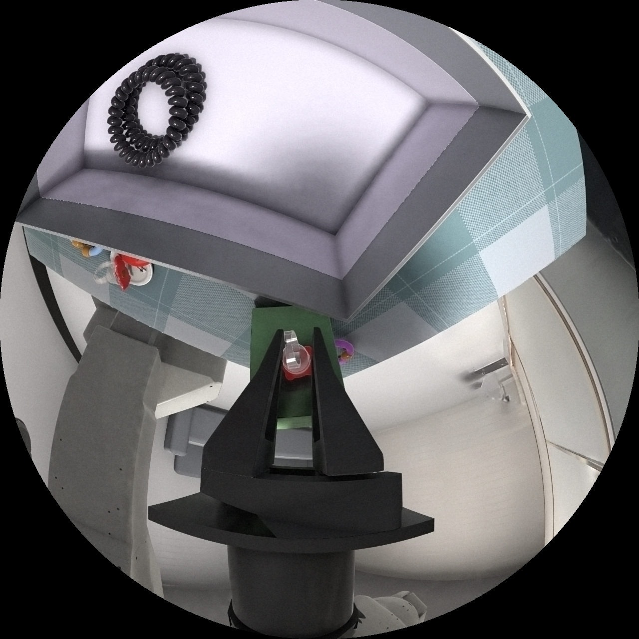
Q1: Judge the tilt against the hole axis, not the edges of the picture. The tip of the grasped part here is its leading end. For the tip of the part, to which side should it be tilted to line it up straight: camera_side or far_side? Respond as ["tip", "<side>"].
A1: ["tip", "camera_side"]

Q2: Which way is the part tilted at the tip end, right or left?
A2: Right
